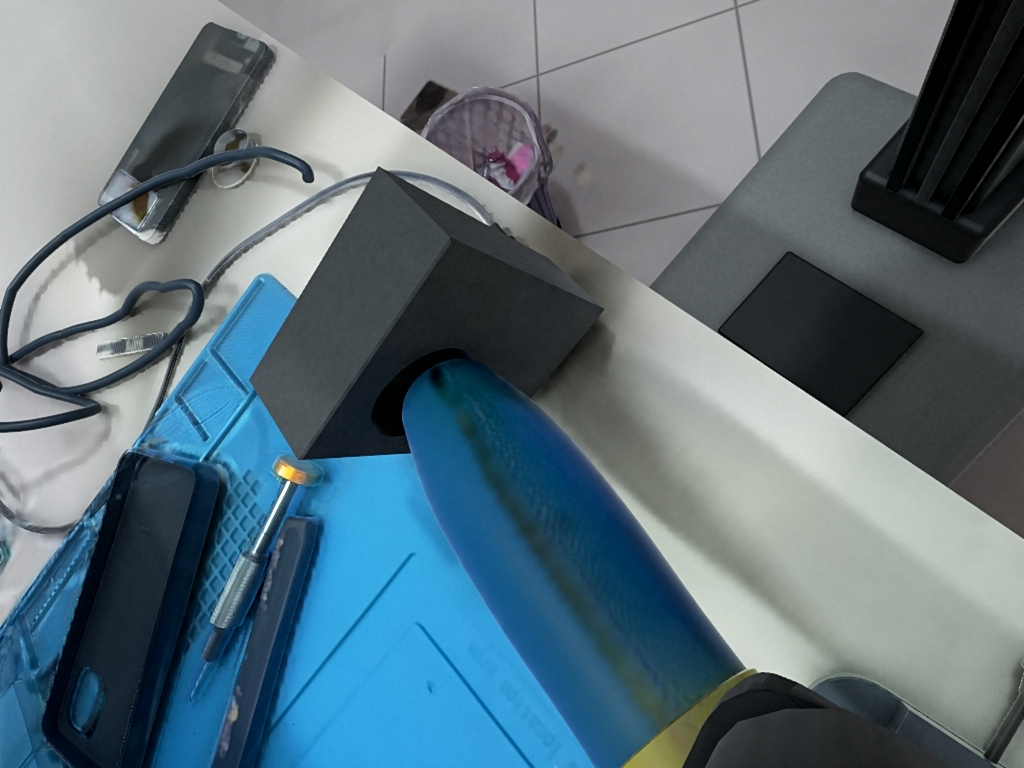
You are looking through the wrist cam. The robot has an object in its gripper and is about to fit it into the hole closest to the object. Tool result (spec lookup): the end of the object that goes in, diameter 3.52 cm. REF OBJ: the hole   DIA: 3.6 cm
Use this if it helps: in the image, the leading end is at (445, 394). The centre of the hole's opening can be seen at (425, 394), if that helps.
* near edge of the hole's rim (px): (403, 368)
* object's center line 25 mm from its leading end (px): (484, 449)
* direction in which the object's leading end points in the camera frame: [-0.50, -0.60, 0.62]
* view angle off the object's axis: 48°
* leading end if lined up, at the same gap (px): (431, 401)
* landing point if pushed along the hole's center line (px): (438, 387)
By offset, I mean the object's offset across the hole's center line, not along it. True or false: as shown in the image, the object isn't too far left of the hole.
True
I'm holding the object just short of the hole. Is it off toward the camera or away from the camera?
It's off away from the camera.
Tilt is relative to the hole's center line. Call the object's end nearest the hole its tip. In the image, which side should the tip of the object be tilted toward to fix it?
Left
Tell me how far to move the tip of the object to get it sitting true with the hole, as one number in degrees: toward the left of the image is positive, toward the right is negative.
3°
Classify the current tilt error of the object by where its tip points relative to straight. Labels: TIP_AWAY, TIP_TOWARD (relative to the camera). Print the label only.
TIP_AWAY
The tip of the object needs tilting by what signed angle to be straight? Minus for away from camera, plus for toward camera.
+13°
